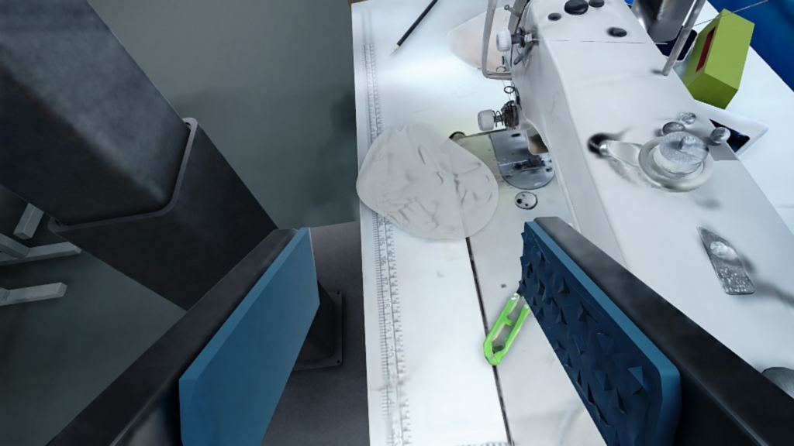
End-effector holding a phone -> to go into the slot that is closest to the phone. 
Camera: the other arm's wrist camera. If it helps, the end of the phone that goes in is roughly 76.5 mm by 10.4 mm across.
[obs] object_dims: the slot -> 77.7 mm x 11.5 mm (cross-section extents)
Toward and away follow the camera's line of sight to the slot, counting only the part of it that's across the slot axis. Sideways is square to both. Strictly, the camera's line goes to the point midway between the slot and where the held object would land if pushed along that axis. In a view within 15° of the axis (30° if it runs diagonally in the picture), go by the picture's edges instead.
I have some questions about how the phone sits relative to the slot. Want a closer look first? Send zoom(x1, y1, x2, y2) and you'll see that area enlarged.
zoom(650, 0, 750, 100)
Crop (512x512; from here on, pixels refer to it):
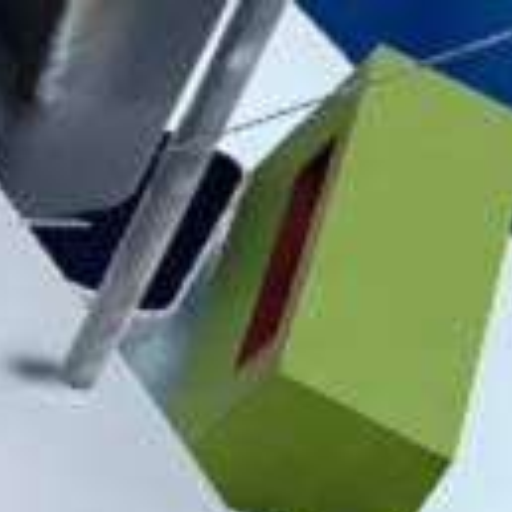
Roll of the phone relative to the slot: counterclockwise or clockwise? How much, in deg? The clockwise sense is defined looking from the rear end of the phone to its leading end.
0°
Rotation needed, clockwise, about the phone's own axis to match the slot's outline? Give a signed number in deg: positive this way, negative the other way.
0
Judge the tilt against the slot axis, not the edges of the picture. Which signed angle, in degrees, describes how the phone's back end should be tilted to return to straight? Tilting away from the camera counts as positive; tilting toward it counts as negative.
-10°
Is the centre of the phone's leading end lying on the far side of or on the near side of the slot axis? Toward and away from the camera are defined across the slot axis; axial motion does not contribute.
Far side
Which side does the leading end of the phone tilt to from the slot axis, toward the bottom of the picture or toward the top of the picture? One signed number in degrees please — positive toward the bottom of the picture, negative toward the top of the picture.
-4
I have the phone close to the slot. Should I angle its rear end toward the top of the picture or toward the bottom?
Top
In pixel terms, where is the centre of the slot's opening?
(287, 250)
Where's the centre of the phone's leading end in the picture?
(204, 259)
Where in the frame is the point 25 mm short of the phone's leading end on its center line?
(107, 220)
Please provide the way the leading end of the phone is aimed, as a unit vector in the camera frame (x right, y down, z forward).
[0.81, 0.52, -0.27]
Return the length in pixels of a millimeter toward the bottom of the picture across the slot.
5.3
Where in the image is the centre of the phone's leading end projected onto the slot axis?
(269, 242)
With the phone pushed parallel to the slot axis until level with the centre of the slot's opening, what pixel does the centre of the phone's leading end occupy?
(220, 267)
